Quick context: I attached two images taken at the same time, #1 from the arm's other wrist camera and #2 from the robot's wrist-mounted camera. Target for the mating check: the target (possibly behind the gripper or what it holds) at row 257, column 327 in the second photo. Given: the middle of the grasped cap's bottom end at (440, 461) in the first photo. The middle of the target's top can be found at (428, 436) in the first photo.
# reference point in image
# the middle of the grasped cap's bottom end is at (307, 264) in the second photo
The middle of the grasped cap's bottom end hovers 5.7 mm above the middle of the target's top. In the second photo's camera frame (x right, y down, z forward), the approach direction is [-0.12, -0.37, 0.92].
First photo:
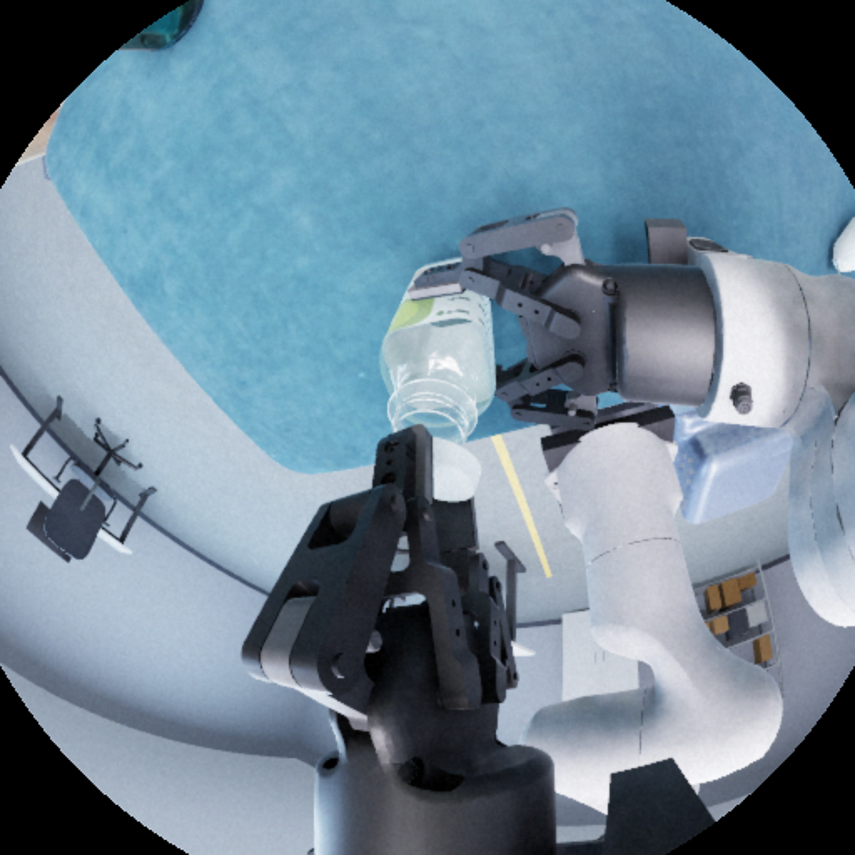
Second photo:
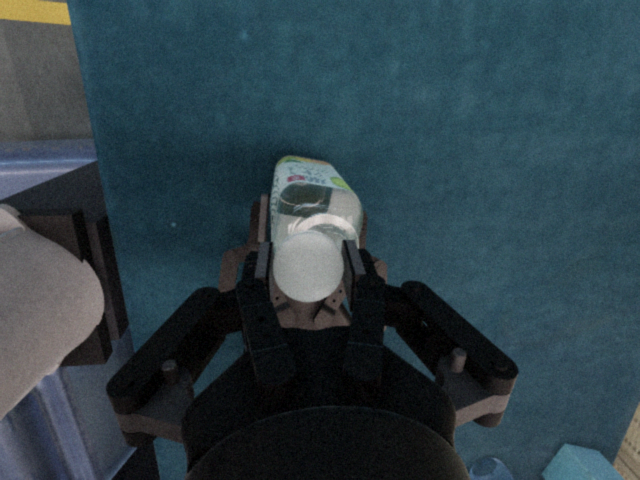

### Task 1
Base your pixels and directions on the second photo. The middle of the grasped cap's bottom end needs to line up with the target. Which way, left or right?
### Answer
right
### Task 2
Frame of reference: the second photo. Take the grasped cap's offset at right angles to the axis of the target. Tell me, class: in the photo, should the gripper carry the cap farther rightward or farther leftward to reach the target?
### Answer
It should carry it farther rightward.
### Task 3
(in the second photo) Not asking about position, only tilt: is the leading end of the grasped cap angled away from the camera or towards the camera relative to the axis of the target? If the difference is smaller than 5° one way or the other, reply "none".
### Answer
away
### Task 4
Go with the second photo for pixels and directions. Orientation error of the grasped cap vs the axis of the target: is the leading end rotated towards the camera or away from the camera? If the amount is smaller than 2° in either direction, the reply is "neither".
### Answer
away
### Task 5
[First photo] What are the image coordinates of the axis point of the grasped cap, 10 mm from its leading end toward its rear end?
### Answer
(434, 479)
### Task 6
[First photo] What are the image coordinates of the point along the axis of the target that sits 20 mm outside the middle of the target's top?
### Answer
(422, 471)
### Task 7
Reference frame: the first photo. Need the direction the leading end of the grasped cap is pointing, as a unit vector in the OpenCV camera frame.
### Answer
[0.32, -0.78, 0.54]
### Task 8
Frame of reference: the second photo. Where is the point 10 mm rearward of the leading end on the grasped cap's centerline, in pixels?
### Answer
(308, 267)
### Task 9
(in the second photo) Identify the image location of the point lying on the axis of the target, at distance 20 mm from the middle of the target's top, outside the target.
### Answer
(332, 272)
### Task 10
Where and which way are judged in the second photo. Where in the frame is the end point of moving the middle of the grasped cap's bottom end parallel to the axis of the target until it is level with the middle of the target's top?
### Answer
(306, 259)
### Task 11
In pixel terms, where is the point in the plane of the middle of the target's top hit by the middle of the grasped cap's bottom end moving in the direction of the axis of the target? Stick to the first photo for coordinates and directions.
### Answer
(442, 451)
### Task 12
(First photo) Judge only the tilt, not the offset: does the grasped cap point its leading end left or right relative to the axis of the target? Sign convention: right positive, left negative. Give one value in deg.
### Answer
11
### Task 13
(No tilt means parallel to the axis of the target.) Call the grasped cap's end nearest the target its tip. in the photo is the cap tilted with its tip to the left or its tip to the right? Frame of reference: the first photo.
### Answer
right
